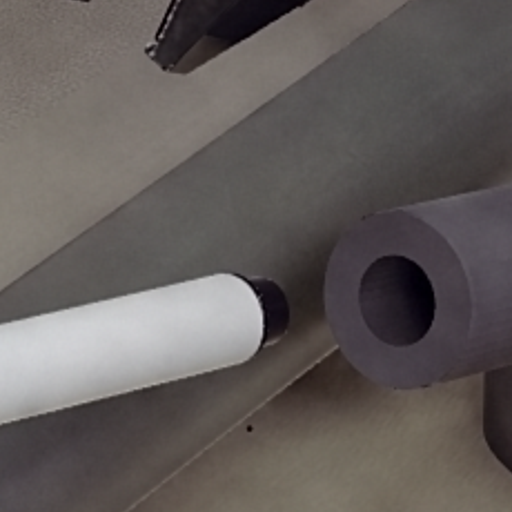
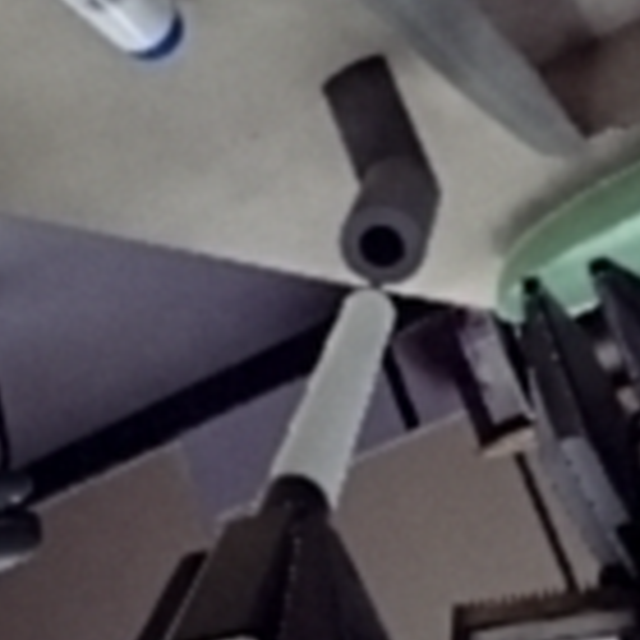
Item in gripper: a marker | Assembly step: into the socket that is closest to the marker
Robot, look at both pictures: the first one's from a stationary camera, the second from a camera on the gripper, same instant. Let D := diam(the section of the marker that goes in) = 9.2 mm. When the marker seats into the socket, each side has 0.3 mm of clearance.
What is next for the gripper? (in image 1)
Swing the marker's back end 5.5° to the near side, pivoting on its leading end. Shift the marker 2.2 mm toward the bottom of the picture. Then slide it straight in.
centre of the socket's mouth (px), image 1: (396, 300)
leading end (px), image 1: (264, 310)
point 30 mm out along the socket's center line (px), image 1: (228, 340)
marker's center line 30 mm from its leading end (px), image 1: (61, 359)
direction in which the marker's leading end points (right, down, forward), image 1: [0.66, -0.16, 0.73]
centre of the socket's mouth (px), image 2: (381, 246)
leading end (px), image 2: (373, 301)
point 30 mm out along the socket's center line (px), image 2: (357, 311)
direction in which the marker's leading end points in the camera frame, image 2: [0.21, -0.14, 0.97]
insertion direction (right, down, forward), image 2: [0.23, -0.23, 0.95]
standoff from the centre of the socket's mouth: 23.4 mm
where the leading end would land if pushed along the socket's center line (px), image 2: (390, 251)
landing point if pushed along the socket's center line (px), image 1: (394, 280)
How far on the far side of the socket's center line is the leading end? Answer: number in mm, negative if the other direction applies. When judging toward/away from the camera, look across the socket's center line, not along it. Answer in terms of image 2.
0.3
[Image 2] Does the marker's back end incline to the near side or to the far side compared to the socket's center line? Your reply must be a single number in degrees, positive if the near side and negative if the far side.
5.5
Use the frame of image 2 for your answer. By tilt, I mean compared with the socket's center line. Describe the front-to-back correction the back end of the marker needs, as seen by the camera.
Leaning away from the camera
